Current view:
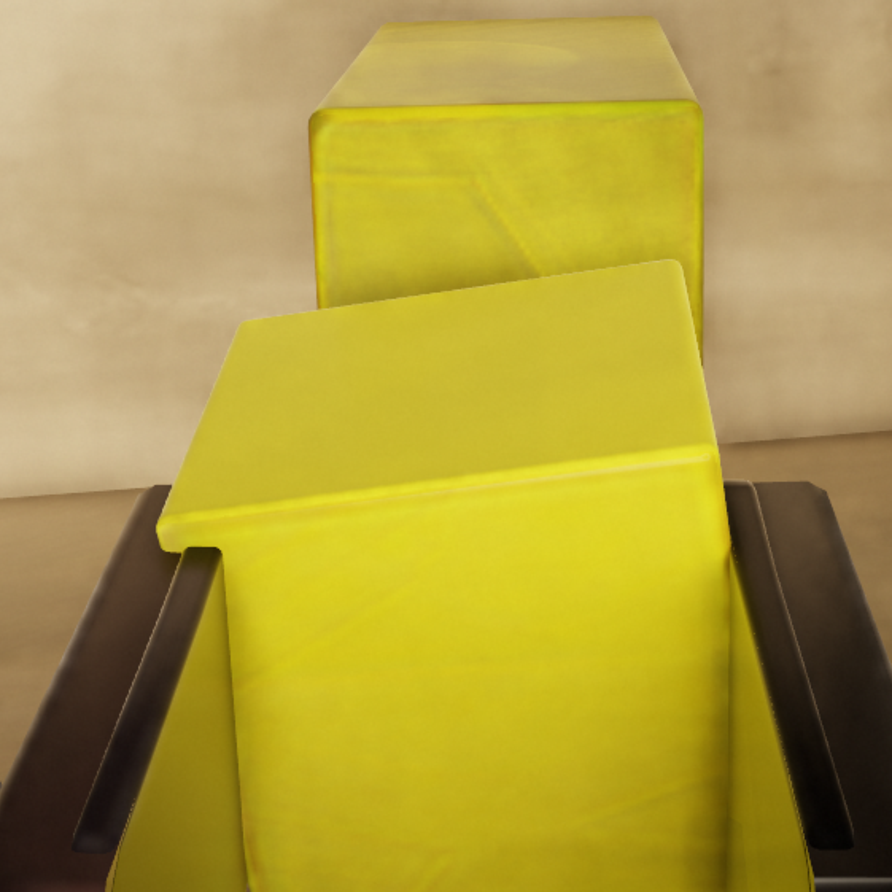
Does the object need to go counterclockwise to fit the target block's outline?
No
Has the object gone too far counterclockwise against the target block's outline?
Yes
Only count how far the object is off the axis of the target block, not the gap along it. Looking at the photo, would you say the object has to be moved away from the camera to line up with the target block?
No
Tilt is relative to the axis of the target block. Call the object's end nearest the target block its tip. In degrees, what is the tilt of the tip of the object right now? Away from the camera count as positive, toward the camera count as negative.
-6.4°
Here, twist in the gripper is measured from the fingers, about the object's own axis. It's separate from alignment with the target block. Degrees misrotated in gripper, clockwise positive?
-8.9°
